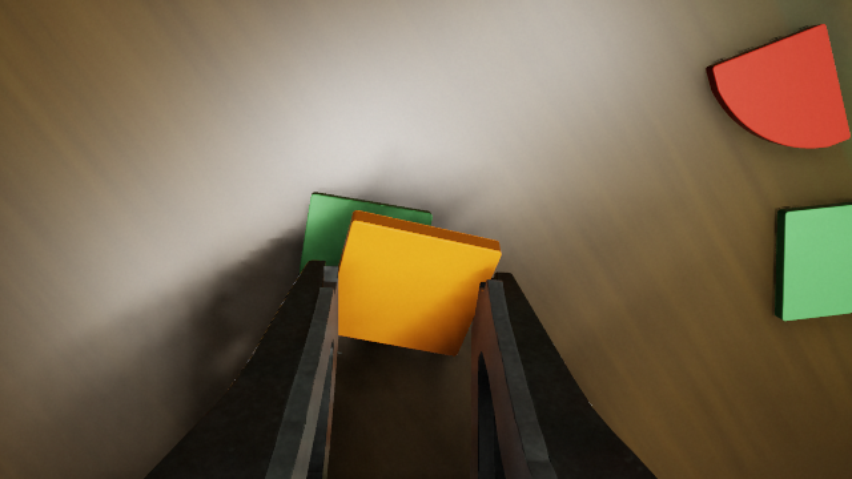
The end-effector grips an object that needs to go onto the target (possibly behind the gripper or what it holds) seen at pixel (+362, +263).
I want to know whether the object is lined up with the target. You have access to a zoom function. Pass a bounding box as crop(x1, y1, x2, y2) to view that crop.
crop(280, 50, 590, 360)
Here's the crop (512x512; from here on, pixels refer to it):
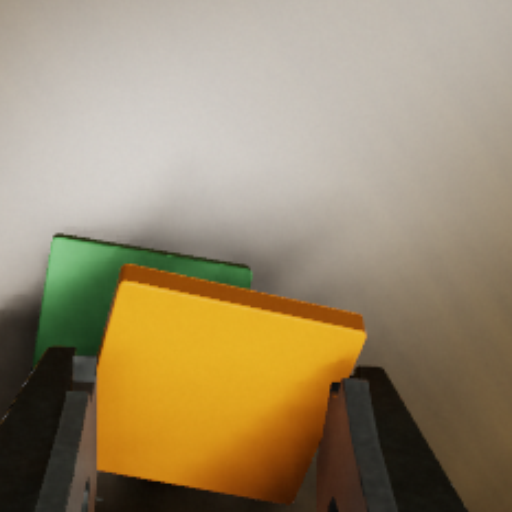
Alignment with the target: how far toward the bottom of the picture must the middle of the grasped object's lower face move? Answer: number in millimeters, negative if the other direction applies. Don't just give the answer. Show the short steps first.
Leading end at (213, 381), target at (137, 350)
Gap along the axis ≈ 23.1 mm
Pushed straight on, it lands at (199, 330)
Its miss has a component of 18.6 px toward the top of the picture
Scale that way ≈ 7.89 px/mm
Offset = 18.6 / 7.89 = 2.4 mm
Answer: 2.4
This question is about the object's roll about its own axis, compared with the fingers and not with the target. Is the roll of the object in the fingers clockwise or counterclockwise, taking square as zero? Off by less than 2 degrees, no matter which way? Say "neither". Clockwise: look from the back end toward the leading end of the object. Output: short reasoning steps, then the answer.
Across its leading end, its midline runs from (95, 358) to (325, 404)
Square in the fingers, that would run from (93, 377) to (330, 386)
So it's rolled about 12° clockwise
Answer: clockwise
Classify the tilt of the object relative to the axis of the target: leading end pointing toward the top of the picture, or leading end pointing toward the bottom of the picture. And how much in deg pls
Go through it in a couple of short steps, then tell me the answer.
Leading end at (213, 381)
10 mm back along its center line: (214, 448)
If it were straight, that would be at (220, 410)
The difference has a component of 40.6 px toward the bottom of the picture
At about 9.93 px/mm, that's 40.6 / 9.93 = 4.1 mm
Its back end leans asin(4.1 / 10) = 24° that way, so its leading end points toward the top of the picture
Answer: 24 degrees up
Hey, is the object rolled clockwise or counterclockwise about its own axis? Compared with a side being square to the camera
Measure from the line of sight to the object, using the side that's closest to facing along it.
clockwise
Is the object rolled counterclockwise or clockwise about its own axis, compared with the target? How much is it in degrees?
4 degrees clockwise
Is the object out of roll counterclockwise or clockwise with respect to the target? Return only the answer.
clockwise
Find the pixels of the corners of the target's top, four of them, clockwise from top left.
(51, 235), (254, 269), (218, 460), (20, 431)
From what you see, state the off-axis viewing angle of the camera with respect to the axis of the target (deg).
14
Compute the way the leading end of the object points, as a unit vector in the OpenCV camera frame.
[-0.03, -0.60, 0.80]
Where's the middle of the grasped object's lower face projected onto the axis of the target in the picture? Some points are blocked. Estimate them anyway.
(139, 405)
